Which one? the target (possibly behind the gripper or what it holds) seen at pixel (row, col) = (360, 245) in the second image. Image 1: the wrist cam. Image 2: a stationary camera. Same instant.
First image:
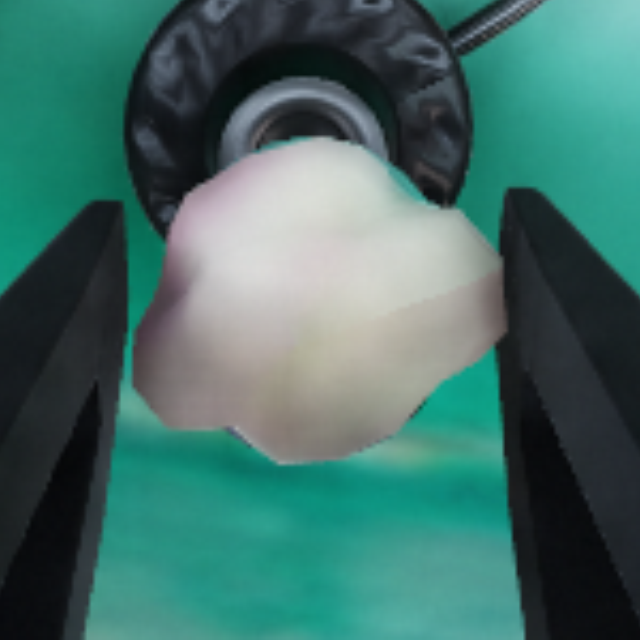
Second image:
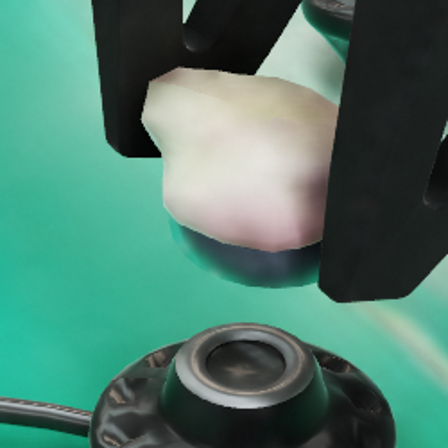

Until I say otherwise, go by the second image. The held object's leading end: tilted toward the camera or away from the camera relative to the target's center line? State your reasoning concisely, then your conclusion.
Leading end at [271, 222]
10 mm back along its center line: [273, 158]
If it were straight, that would be at [272, 154]
The difference has a component of 3.7 px toward the camera
At about 4.47 px/mm, that's 3.7 / 4.47 = 0.8 mm
Its rear end leans asin(0.8 / 10) = 5° that way, so its leading end points away from the camera
=> Away
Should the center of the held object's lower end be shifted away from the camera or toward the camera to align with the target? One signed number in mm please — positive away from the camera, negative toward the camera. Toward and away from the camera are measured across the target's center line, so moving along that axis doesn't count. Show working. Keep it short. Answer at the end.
The second image: leading end at [271, 222], target at [245, 360]
The first image: leading end at [311, 276], target at [303, 162]
Let g be the gap along the axis, d the offset away from the second image's camera, and s the offset to the right in the second image
s ≈ 2.9 mm
In the second image it looks 17.2 mm out along the axis: 0.78 g + 0.62 d = 17.2
In the first image it looks -0.5 mm across the axis (right is positive): 0.64 d - 0.77 s = -0.5
Solving: g = 19.9 mm, d = 2.7 mm
=> -2.7
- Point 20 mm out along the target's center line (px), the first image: [311, 232]
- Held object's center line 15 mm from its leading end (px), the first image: [308, 344]
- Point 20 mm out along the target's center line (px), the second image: [247, 233]
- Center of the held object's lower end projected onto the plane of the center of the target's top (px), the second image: [268, 347]
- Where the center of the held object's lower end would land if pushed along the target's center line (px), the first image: [303, 199]
